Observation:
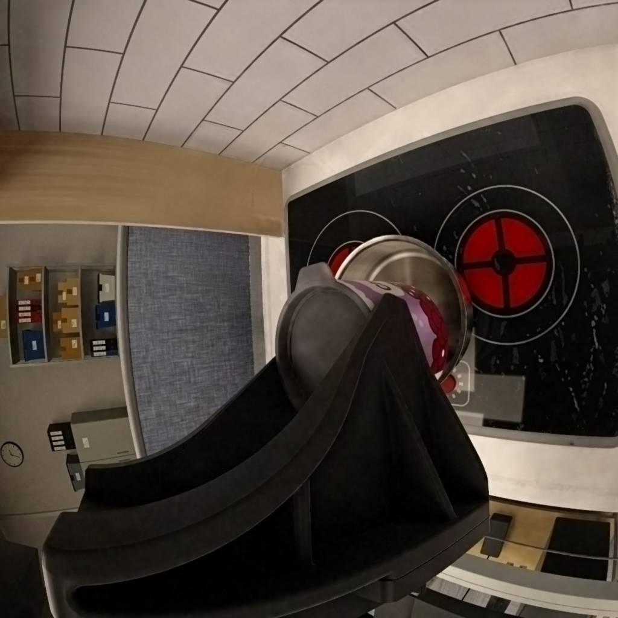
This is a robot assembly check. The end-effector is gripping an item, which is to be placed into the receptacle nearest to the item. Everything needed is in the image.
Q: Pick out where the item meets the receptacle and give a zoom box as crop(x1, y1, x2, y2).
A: crop(200, 180, 570, 550)
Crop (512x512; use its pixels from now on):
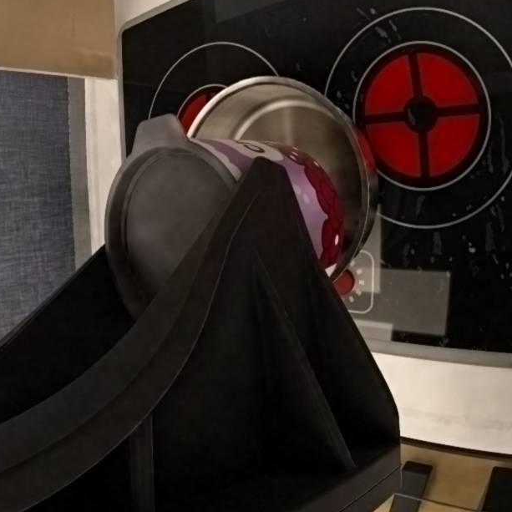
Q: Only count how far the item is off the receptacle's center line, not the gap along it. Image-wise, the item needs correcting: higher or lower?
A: Higher
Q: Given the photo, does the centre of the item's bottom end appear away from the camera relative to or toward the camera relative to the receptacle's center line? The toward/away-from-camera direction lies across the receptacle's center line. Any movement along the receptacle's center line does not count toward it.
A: toward
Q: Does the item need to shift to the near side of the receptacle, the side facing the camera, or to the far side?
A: far
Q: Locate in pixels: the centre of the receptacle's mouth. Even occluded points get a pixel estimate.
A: (258, 192)
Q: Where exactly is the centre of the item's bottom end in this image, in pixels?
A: (269, 224)
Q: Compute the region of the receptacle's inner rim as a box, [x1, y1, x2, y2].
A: [179, 81, 362, 301]
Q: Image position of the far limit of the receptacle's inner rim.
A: (180, 207)
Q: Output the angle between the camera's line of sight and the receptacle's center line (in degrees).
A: 34.2°
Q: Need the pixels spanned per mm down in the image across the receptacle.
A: 2.4
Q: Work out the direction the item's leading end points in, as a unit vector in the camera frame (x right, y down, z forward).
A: [0.75, -0.04, 0.66]
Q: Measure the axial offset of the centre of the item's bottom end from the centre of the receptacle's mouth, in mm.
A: 10 mm
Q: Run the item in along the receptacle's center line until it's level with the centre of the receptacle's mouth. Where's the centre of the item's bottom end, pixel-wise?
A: (282, 221)
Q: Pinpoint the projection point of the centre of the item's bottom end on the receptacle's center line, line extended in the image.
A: (244, 194)
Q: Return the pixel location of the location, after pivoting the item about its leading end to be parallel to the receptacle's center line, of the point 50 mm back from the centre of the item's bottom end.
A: (178, 243)
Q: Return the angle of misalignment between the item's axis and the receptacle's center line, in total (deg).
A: 0.5°
